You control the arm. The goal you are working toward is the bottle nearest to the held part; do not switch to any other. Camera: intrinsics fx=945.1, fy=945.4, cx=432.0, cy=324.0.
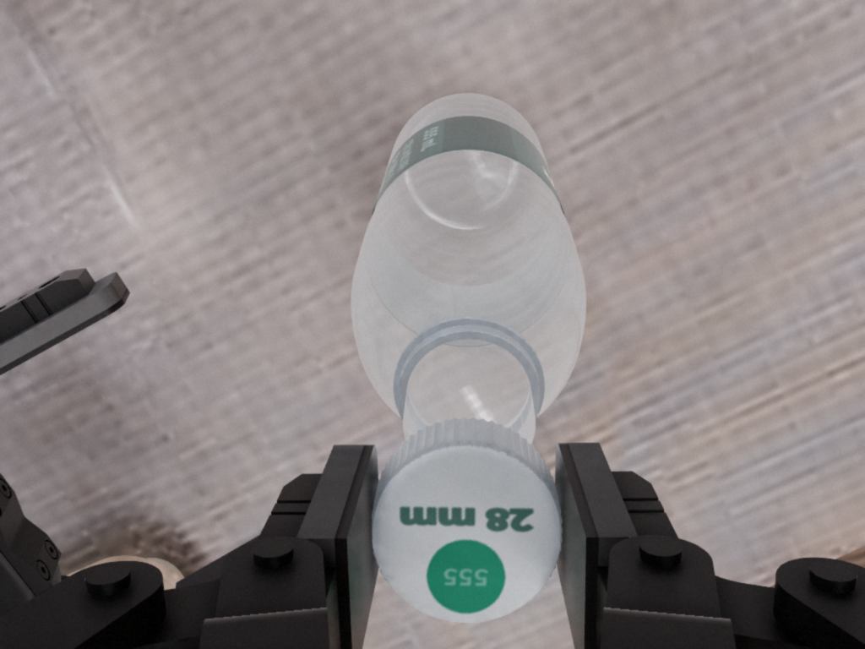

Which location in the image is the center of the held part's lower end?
[466, 504]
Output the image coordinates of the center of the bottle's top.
[469, 424]
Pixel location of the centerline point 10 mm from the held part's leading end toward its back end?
[466, 526]
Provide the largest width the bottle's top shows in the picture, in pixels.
133
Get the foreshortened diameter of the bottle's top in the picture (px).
119
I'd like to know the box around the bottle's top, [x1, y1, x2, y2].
[403, 363, 536, 482]
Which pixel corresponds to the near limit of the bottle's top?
[468, 363]
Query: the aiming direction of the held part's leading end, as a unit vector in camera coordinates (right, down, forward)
[0.03, -0.16, 0.99]
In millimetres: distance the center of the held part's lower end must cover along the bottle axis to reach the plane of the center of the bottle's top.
26.6 mm
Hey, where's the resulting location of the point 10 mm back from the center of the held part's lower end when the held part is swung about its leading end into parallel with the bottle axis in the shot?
[466, 538]
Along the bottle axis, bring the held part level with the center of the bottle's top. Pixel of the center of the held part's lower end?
[465, 432]
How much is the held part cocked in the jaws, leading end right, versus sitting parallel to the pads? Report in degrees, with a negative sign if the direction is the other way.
0
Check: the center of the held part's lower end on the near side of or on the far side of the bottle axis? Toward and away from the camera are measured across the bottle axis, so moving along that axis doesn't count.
Far side
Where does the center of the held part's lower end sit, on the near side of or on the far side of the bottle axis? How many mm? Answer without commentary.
1.6 mm to the far side
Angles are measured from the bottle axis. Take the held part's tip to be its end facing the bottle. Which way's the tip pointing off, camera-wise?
Away from the camera.
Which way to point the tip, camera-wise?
Toward the camera.
